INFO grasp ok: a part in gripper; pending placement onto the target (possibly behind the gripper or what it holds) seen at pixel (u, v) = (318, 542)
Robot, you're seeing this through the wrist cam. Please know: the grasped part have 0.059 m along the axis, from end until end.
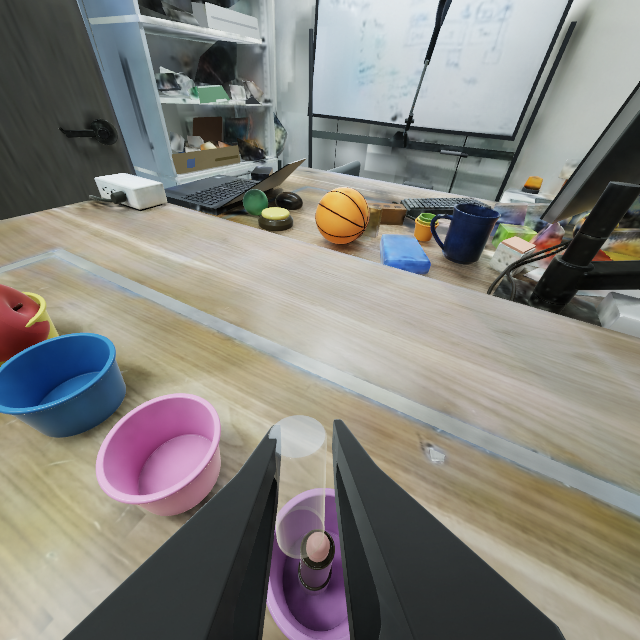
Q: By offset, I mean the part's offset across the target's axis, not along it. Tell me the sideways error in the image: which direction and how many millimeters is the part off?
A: Left, 8.0 mm
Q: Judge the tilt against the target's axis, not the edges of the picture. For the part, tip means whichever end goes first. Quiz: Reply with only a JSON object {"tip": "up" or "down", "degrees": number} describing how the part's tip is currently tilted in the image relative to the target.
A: {"tip": "down", "degrees": 13}
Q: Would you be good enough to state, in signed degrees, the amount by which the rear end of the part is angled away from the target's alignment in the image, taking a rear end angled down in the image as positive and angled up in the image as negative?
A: -13°
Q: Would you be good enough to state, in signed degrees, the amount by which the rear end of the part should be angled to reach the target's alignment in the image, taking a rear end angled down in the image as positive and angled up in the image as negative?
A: +13°
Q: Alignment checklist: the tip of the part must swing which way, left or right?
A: left
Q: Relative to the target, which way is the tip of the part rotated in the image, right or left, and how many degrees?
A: Right, 2 degrees
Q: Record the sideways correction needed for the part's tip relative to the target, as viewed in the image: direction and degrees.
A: Left, 2°
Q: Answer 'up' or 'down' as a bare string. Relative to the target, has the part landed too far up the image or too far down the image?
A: up
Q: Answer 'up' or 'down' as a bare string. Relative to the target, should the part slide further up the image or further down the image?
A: down
